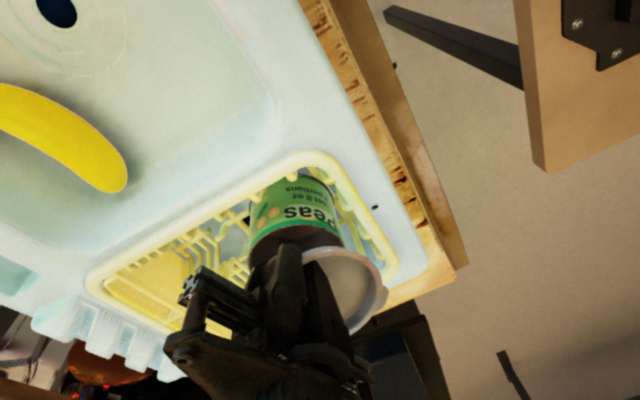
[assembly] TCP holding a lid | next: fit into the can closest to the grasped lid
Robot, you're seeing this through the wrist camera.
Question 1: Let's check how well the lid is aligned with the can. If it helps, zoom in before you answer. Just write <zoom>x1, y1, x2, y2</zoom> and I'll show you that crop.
<zoom>200, 150, 450, 400</zoom>
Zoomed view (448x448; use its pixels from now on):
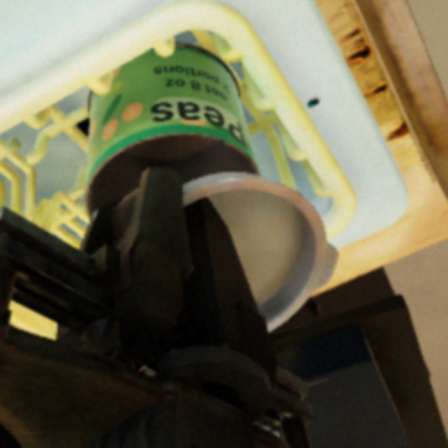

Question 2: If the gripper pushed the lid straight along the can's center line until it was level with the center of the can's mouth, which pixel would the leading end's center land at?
[208, 188]

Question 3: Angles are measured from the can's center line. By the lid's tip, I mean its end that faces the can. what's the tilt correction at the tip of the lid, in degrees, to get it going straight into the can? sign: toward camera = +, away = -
+12°

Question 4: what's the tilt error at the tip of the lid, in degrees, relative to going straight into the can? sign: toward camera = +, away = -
-12°

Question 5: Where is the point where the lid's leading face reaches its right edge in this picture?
[304, 227]

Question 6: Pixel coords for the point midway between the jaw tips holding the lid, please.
[161, 206]

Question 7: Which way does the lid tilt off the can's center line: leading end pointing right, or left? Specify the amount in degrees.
8° left

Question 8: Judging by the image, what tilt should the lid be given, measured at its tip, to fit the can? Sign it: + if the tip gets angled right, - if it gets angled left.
8°

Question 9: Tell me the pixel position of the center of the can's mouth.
[175, 199]

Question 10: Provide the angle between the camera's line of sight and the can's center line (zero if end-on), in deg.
49

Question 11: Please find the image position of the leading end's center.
[219, 250]

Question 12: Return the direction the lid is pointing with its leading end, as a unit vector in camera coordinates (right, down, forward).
[-0.25, -0.40, 0.88]

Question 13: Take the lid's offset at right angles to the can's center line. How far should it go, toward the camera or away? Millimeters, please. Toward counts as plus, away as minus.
-3.2 mm
